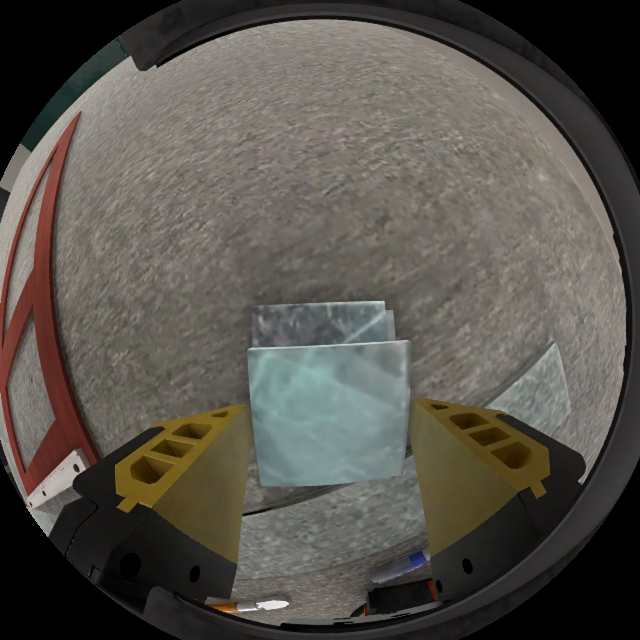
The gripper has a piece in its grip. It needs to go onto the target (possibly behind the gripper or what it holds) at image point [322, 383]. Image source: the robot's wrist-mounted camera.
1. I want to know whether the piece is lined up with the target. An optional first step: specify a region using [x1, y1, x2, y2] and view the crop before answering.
[160, 220, 520, 580]
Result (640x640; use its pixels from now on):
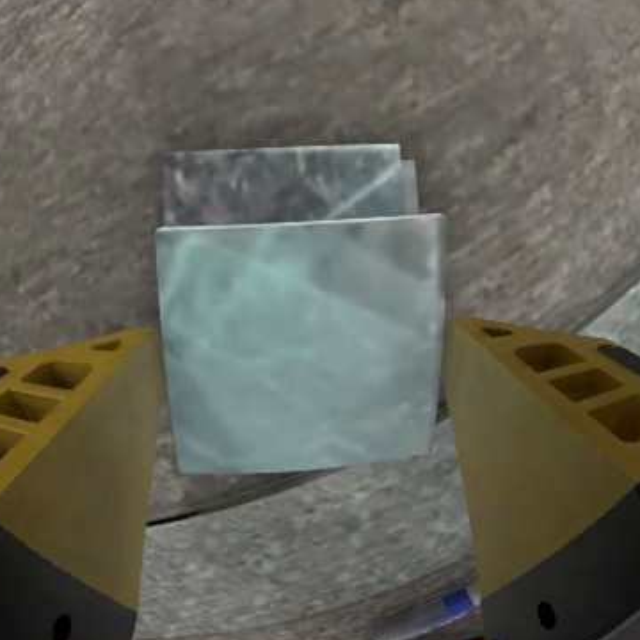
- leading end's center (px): (302, 356)
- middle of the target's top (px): (288, 290)
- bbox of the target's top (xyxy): [162, 141, 413, 418]
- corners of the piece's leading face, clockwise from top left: (158, 224), (437, 214), (425, 450), (184, 458)
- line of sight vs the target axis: 9.0 degrees
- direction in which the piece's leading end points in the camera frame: [0.02, 0.00, 1.00]
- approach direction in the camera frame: [0.05, 0.11, 0.99]
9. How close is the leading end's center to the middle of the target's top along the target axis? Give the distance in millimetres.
Unclear when looking along the axis: about 0 to 10 mm. A look from the side would settle it.
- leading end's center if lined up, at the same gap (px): (287, 296)
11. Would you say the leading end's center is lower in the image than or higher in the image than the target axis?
lower
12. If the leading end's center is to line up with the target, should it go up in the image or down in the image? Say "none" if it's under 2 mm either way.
up
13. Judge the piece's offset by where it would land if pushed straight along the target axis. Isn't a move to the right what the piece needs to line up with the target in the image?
No
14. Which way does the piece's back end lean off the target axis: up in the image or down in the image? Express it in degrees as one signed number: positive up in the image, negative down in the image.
-6.8
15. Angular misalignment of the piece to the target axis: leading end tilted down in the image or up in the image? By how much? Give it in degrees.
up, 6.8 degrees
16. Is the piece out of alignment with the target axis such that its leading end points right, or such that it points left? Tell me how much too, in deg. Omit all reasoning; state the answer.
left, 1.7 degrees
